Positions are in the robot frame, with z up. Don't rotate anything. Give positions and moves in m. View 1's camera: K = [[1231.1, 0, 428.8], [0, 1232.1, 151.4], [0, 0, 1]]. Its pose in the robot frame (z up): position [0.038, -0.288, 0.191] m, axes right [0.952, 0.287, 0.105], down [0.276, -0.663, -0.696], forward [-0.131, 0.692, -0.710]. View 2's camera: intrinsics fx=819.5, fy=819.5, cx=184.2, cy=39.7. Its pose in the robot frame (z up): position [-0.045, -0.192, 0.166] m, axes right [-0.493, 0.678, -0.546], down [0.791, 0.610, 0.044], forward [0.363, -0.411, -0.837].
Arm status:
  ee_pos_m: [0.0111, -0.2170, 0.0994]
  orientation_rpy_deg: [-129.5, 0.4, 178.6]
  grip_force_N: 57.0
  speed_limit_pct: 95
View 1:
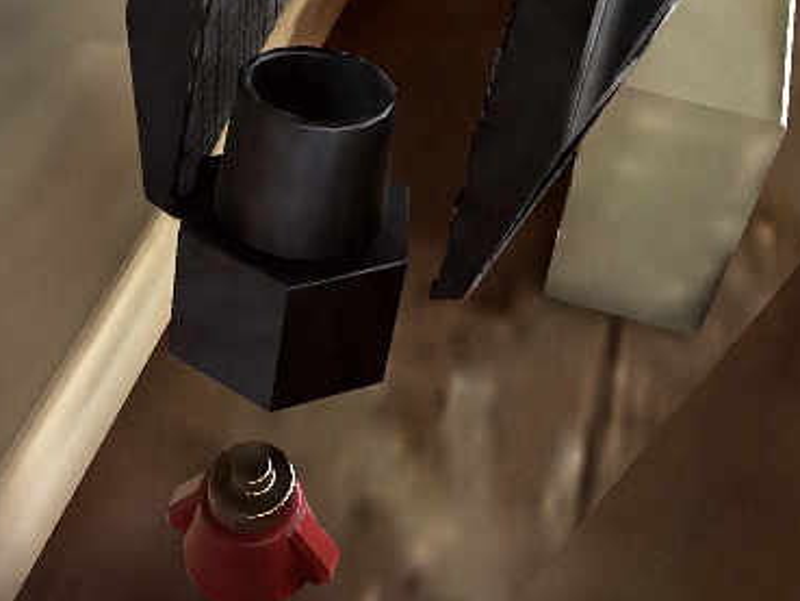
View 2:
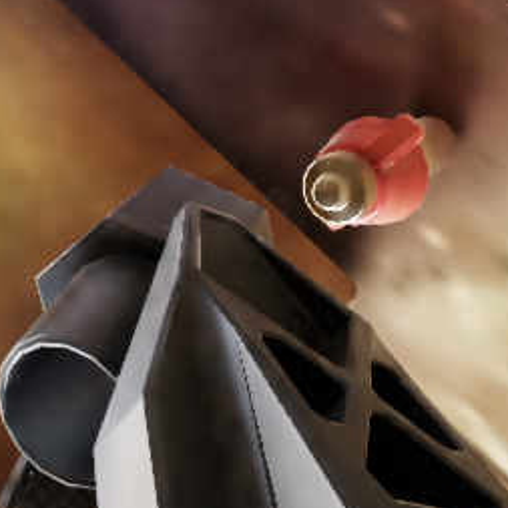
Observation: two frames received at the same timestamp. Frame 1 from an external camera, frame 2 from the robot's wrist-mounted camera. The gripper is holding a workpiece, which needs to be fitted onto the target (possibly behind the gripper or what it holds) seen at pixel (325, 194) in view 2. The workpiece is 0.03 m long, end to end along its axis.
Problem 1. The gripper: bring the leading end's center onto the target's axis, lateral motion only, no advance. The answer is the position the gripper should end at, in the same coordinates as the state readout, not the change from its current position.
[0.0073, -0.2156, 0.0994]

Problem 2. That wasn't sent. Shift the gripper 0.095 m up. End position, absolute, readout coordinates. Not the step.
[0.0111, -0.2170, 0.1944]
